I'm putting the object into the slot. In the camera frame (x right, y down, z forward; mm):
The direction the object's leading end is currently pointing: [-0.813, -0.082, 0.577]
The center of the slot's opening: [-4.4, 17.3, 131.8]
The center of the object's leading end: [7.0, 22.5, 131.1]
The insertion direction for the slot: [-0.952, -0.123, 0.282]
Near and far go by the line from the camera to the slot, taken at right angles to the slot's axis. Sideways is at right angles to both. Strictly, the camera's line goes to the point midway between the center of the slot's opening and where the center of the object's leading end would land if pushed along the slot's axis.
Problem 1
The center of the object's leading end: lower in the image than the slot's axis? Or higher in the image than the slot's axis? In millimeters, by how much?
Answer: 3.2 mm lower
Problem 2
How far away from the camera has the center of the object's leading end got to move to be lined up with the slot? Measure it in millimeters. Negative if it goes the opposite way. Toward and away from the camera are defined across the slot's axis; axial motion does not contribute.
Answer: -3.2
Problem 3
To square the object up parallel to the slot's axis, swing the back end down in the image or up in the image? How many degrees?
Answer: 2° up
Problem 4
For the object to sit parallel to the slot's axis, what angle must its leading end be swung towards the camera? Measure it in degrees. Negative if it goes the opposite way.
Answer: 19
